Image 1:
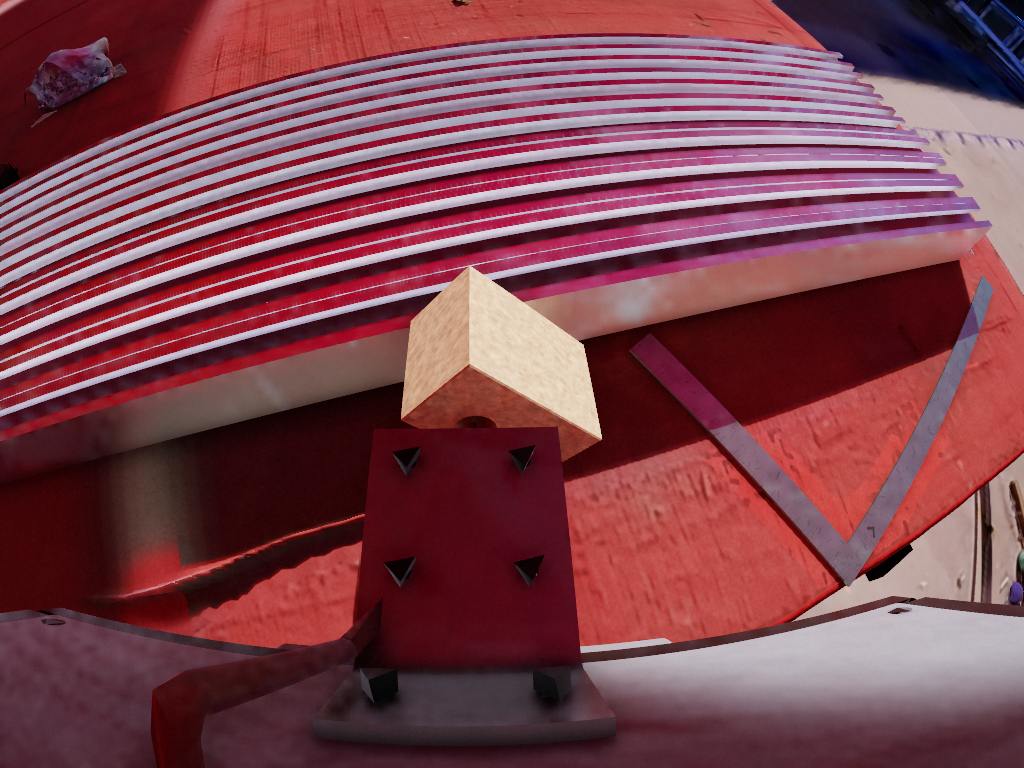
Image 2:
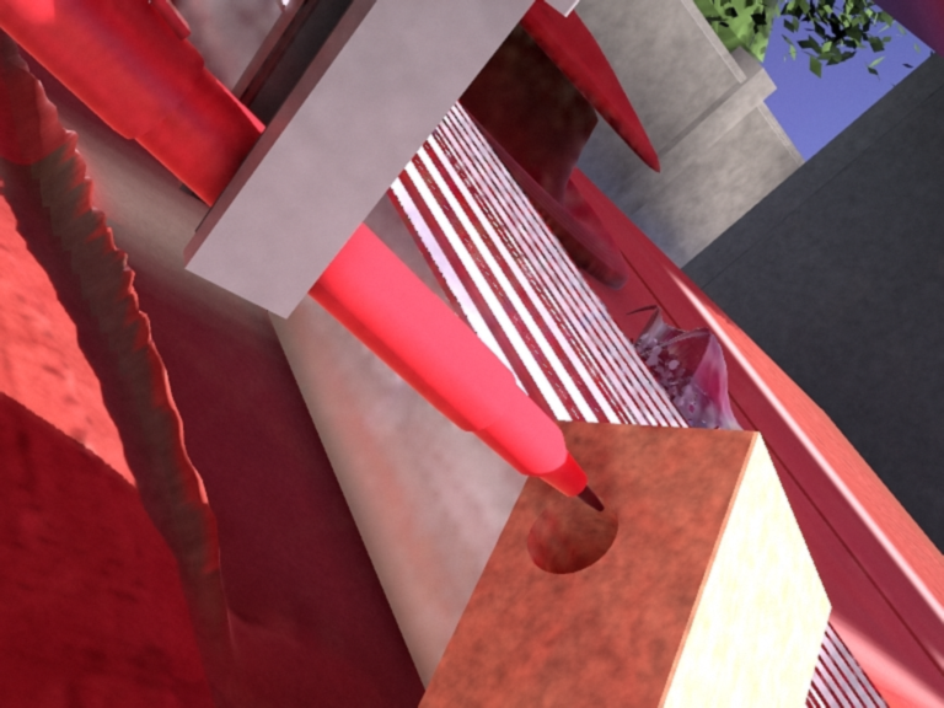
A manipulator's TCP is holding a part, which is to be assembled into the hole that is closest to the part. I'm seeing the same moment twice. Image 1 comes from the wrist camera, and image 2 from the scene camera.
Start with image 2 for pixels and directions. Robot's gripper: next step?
Tilt the part's rear end 12° right, pivoting on its leading end. Shift the part 6.0 mm left. Then push it straight in.
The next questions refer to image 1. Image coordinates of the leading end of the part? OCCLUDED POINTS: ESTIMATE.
[474, 421]
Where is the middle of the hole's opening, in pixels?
[475, 428]
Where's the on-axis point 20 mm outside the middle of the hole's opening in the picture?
[476, 477]
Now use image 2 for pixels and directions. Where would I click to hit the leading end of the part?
[602, 510]
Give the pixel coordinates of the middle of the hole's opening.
[572, 533]
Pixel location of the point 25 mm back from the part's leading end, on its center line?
[511, 424]
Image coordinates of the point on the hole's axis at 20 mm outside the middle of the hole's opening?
[522, 452]
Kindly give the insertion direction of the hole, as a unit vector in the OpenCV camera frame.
[0.41, 0.68, 0.60]
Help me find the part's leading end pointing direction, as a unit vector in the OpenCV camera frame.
[0.59, 0.57, 0.57]
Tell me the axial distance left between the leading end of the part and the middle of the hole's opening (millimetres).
1.2
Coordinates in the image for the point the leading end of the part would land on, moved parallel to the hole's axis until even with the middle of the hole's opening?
[605, 514]
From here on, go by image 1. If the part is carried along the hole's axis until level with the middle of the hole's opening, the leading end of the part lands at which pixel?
[474, 418]
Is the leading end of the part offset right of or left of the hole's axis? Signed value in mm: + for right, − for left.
-0.2
